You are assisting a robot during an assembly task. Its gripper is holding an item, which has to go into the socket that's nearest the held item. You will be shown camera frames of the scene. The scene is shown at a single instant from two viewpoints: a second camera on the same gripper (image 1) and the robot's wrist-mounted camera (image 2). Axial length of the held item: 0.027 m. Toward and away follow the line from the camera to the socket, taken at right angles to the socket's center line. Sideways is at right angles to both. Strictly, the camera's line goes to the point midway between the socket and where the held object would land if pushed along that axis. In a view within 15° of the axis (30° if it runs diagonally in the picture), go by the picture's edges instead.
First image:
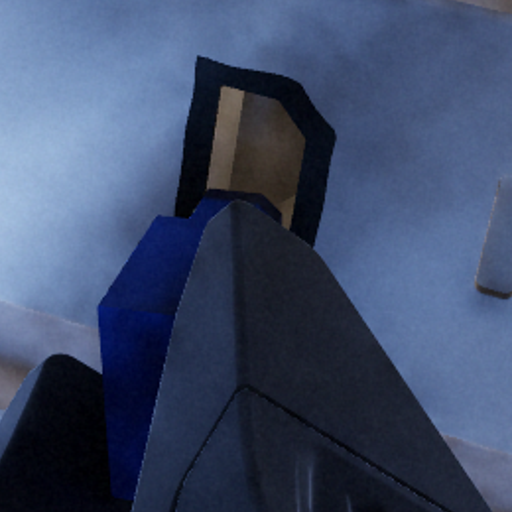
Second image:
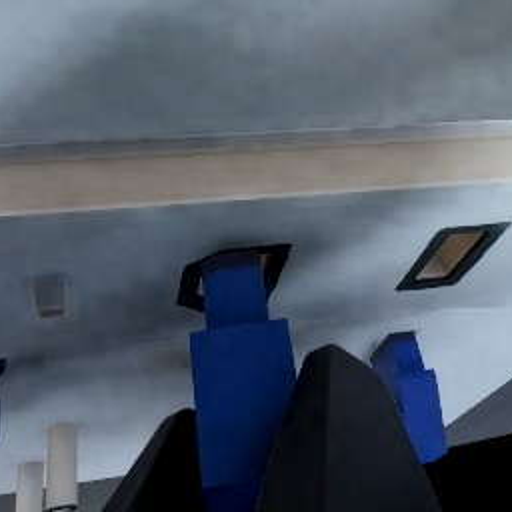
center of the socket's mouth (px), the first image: (252, 174)
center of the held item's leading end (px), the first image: (246, 261)
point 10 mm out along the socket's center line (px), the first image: (223, 218)
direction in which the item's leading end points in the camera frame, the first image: [0.26, -0.38, 0.89]
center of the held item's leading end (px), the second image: (231, 278)
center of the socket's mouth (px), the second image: (230, 281)
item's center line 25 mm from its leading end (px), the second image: (256, 480)
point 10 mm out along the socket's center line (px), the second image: (240, 348)
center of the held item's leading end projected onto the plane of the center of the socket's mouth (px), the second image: (228, 258)
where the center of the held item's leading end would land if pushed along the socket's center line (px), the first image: (254, 247)
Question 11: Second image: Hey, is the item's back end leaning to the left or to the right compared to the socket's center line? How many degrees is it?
left, 1°
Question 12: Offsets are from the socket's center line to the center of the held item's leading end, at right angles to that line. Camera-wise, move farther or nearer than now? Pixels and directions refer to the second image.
Farther
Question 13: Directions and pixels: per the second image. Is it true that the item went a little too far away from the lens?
No
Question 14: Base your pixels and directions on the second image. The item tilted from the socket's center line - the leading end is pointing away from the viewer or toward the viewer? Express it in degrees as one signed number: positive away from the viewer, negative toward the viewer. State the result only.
+1
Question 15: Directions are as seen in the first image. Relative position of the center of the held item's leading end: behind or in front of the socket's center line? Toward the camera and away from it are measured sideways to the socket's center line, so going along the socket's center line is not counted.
behind
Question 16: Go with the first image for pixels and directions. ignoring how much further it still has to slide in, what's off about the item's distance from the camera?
it's too far
